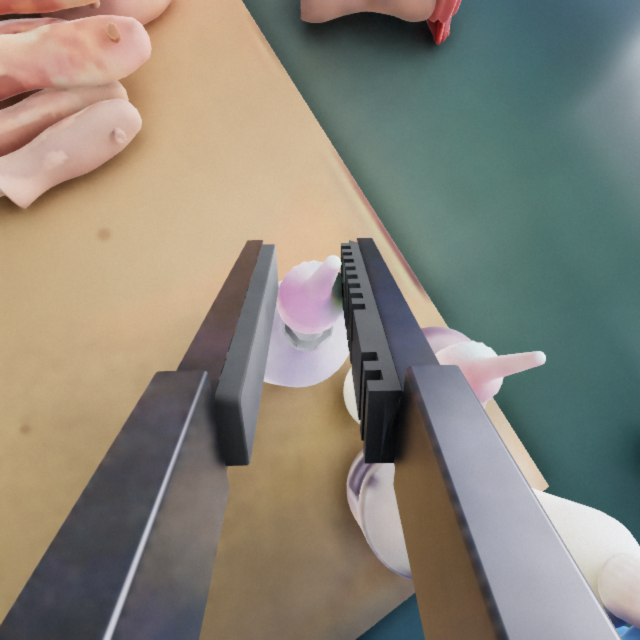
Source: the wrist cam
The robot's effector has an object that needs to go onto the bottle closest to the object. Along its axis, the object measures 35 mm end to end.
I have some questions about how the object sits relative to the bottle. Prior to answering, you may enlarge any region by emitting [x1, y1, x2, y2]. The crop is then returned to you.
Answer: [250, 250, 380, 380]
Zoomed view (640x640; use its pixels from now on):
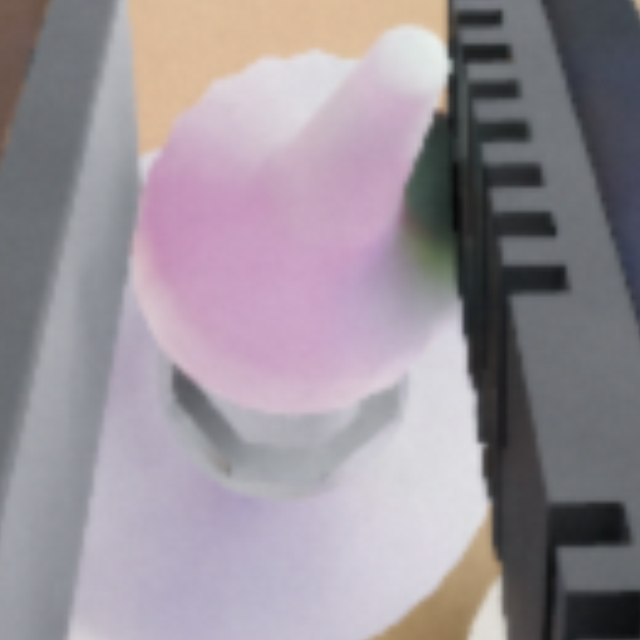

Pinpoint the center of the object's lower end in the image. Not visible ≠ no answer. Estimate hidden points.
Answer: (289, 258)

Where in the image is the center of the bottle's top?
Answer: (288, 359)

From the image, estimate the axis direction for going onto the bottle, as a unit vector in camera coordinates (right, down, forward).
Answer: [-0.11, 0.15, 0.98]

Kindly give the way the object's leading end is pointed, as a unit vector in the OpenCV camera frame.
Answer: [-0.14, 0.16, 0.98]

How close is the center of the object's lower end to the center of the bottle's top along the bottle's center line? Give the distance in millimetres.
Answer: Hard to tell from nearly end-on: probably 0 to 10 mm. A side view would help.

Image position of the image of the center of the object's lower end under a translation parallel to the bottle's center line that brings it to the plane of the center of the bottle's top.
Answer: (285, 266)

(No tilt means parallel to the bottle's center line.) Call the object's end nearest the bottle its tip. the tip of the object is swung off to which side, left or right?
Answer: left

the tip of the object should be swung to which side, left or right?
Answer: right

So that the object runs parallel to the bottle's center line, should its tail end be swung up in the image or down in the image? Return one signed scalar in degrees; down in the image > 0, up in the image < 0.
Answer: 0

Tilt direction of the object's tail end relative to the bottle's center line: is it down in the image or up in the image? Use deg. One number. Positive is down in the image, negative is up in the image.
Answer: 0

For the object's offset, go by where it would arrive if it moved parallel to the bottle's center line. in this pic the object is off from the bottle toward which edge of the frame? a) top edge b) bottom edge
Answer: a

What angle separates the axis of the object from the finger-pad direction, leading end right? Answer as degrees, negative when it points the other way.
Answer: -8
